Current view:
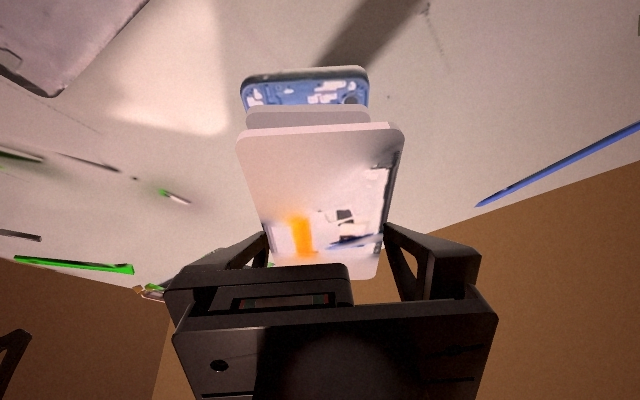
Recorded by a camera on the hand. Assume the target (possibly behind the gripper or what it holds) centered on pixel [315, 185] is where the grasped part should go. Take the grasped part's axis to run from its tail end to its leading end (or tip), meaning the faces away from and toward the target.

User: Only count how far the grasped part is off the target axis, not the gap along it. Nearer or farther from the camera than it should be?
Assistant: nearer
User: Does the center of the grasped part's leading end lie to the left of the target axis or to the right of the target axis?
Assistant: right
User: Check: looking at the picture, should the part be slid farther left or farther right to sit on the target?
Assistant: Farther left
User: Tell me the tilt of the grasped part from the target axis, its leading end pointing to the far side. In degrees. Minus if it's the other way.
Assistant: 8
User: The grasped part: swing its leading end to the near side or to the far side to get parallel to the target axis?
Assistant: near side
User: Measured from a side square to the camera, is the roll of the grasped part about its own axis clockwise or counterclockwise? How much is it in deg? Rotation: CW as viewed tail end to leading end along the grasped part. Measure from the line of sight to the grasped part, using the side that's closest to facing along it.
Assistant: clockwise, 1°
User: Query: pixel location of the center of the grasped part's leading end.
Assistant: (324, 223)
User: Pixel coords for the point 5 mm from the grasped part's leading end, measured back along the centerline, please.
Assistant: (325, 229)
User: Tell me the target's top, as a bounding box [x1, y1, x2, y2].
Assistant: [247, 111, 369, 230]
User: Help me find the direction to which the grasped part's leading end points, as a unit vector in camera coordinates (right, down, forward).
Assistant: [-0.05, -0.74, 0.67]
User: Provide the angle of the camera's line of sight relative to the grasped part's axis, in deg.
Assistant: 53°
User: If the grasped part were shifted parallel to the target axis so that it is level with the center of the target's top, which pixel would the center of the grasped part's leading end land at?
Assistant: (321, 175)
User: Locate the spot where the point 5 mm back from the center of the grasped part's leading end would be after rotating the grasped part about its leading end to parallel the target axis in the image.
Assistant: (325, 229)
